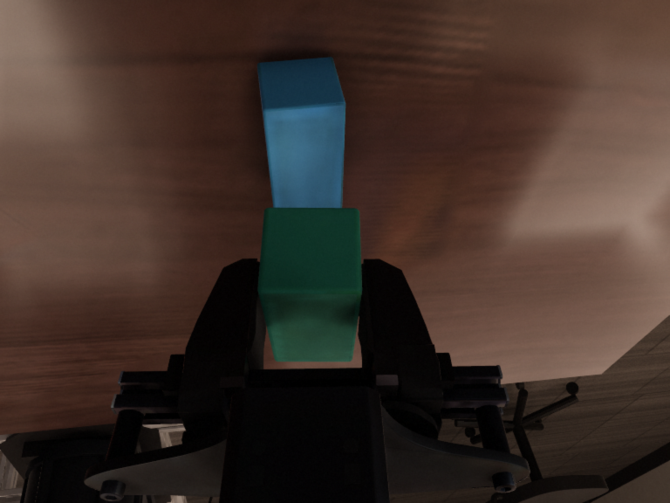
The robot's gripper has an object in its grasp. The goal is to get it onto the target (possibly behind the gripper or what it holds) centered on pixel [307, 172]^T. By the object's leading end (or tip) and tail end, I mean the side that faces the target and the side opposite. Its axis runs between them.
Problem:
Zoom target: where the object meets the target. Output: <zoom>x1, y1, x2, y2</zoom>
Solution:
<zoom>100, 40, 440, 380</zoom>
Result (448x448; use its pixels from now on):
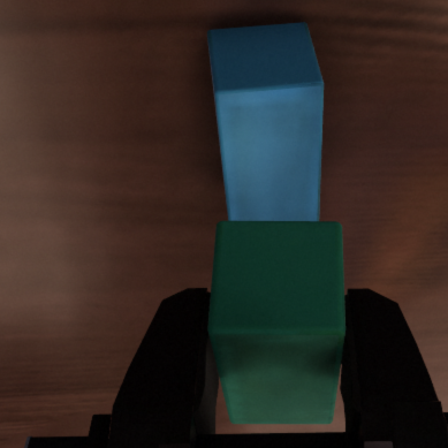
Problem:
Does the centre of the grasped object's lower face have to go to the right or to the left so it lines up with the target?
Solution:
Right
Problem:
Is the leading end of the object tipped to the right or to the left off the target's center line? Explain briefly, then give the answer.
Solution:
Leading end at [281, 284]
20 mm back along its center line: [280, 353]
If it were straight, that would be at [292, 347]
The difference has a component of 13.4 px to the left
At about 4.0 px/mm, that's 13.4 / 4.0 = 3.4 mm
Its tail end leans asin(3.4 / 20) = 10° that way, so its leading end points to the right
=> Right
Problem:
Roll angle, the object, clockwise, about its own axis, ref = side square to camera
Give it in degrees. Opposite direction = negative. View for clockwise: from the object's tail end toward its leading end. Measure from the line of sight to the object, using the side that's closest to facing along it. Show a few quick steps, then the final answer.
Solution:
Across its leading end, its midline runs from [226, 284] to [335, 284]
Square to the camera, that would run from [226, 283] to [335, 285]
So it's rolled about 1° anticlockwise
=> -1
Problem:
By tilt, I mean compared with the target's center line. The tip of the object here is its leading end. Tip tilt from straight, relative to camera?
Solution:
7° toward the camera.
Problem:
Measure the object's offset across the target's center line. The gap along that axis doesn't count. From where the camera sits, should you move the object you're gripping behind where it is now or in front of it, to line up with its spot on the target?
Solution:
In front
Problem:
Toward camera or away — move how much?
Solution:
6.8 mm toward the camera.
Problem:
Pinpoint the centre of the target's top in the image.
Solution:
[273, 173]
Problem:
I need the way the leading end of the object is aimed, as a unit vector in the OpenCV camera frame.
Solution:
[-0.01, -0.86, 0.50]
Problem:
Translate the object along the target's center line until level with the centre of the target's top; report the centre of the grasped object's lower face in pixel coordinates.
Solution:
[265, 192]
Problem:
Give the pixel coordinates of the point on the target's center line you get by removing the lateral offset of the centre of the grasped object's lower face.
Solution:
[290, 266]
